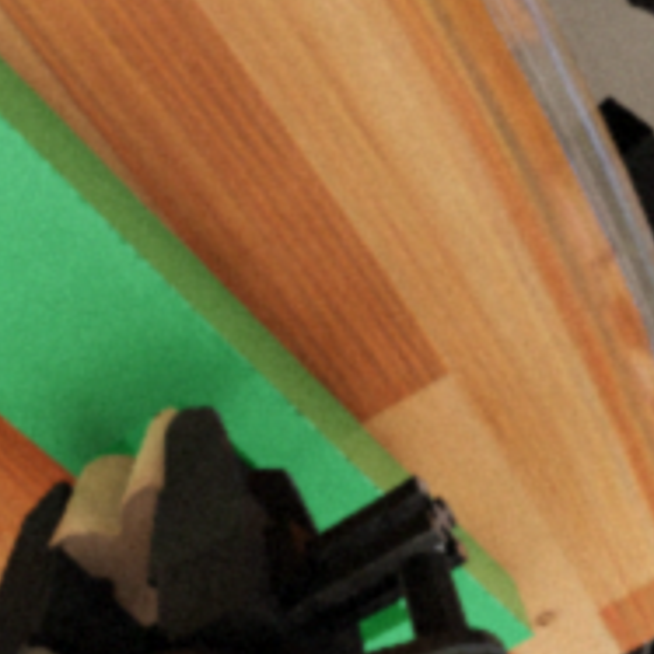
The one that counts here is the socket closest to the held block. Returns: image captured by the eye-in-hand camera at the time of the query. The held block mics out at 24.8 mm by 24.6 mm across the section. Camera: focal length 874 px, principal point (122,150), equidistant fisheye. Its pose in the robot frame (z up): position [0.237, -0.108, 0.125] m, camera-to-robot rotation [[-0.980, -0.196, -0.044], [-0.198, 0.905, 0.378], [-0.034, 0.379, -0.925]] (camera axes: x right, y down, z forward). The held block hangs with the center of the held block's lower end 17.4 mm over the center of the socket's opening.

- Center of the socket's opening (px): (174,464)
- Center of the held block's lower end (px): (167,481)
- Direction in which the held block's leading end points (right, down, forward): [0.19, -0.21, 0.96]
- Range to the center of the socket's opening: 18.9 cm
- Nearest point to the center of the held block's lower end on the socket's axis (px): (175,522)
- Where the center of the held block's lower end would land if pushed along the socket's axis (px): (167,423)

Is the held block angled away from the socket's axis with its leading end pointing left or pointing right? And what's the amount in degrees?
Right, 9°

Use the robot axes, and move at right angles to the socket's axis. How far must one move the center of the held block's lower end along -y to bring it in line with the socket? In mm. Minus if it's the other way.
-10.9

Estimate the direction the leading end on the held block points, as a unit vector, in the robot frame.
[-0.19, 0.13, -0.97]

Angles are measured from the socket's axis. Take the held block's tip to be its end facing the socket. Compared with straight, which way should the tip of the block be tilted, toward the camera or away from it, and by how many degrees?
Toward the camera, 10°

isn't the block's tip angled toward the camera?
no

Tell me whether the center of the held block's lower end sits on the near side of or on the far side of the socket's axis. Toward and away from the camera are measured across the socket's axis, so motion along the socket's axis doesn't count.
Near side

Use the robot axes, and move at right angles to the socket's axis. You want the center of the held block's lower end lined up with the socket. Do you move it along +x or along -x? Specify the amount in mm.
-x, 4.2 mm

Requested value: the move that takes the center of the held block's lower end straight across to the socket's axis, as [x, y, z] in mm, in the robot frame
[-4.2, 10.9, 0.0]

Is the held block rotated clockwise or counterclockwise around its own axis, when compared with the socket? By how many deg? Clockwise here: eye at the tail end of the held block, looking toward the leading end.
Counterclockwise, 2°
